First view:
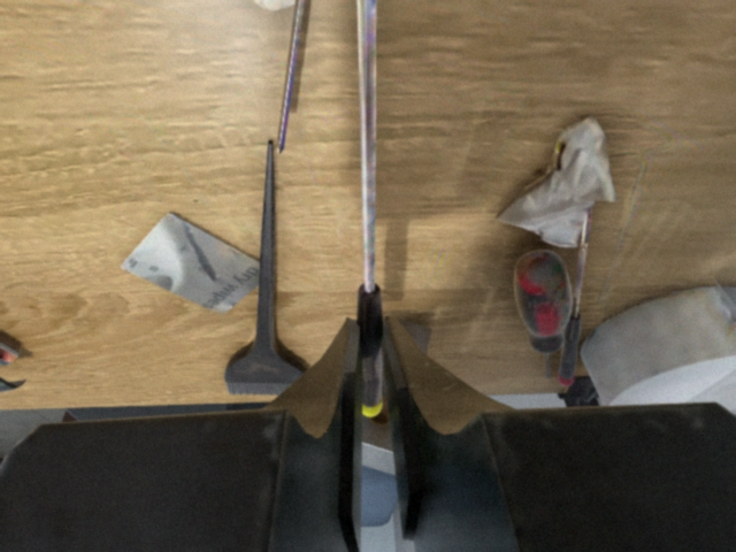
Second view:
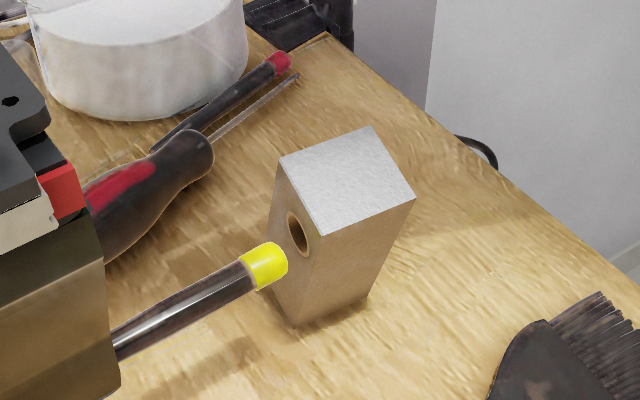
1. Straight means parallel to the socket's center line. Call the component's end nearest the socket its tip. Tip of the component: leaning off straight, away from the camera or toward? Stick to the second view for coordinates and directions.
Away
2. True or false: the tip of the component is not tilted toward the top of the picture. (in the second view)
False
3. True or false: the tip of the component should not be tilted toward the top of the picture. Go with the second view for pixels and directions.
True
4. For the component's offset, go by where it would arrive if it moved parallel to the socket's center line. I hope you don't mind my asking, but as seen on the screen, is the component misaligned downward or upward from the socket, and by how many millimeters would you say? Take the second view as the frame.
Downward, 3.8 mm
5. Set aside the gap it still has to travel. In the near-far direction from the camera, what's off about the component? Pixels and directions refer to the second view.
It's too near the camera.
